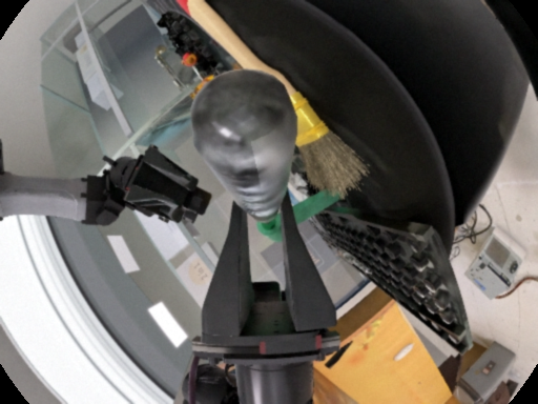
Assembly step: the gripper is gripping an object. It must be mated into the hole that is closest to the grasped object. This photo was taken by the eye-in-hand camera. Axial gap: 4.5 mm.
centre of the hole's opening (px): (268, 222)
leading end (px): (267, 221)
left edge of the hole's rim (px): (261, 223)
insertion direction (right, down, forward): [0.27, 0.34, 0.90]
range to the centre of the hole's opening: 19.0 cm
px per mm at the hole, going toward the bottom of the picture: 1.1
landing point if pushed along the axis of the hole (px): (268, 223)
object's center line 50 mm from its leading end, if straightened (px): (245, 202)
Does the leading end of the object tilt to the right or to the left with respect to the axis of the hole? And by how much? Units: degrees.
left, 14°
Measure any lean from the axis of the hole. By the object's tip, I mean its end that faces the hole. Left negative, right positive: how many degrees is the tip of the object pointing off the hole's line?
-14°
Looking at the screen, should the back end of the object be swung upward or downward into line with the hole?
upward
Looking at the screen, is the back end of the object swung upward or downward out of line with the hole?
downward
